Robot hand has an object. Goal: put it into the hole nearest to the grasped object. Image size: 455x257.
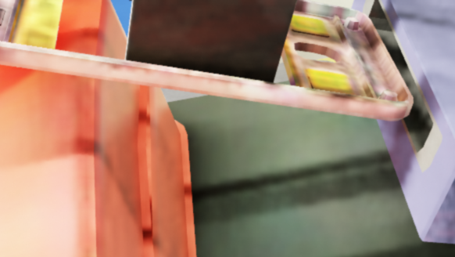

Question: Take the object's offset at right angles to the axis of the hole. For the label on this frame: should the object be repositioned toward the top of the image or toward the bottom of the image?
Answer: Bottom
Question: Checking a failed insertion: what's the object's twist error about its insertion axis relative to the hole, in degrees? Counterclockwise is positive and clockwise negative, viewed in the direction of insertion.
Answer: 6°
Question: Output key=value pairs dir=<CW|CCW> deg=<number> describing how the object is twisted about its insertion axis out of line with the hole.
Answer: dir=CCW deg=6
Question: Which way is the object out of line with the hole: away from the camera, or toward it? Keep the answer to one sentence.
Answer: It is out of line away from the camera.
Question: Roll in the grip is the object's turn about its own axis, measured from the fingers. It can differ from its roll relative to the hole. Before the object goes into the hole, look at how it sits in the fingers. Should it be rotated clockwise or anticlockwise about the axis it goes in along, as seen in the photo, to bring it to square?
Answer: It should be rotated clockwise.
